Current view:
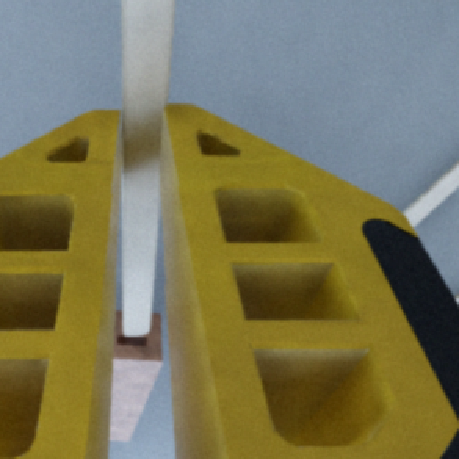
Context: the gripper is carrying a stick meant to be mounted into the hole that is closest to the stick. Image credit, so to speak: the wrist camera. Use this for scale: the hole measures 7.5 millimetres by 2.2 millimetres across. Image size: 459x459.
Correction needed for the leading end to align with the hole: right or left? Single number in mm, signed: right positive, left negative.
-0.4
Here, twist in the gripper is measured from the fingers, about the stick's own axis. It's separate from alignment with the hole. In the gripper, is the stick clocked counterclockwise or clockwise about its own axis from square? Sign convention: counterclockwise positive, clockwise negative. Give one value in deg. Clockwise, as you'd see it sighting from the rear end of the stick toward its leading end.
9
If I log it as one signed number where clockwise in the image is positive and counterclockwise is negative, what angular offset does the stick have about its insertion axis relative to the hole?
-9°
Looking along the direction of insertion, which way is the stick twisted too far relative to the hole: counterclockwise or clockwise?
counterclockwise
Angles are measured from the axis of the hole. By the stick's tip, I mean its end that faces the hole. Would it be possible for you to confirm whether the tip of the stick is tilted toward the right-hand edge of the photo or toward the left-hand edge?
It is tilted toward the right-hand edge.
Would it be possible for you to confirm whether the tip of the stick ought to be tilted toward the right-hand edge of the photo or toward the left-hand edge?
It ought to be tilted toward the left-hand edge.
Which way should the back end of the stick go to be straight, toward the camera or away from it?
Away from the camera, by 8°.
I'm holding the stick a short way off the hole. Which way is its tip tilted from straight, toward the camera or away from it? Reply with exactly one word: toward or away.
away
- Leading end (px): x=136, y=334
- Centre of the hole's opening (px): x=132, y=340
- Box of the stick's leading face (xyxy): [124, 329, 148, 338]
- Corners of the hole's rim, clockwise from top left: x=117, y=335, x=147, y=337, x=147, y=346, x=117, y=344
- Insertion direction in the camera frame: [-0.16, 0.70, 0.70]
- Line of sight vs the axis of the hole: 27°
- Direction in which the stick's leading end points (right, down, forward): [-0.01, 0.63, 0.78]
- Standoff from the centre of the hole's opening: 4.2 mm
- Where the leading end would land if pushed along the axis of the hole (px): x=133, y=342
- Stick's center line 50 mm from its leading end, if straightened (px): x=178, y=213
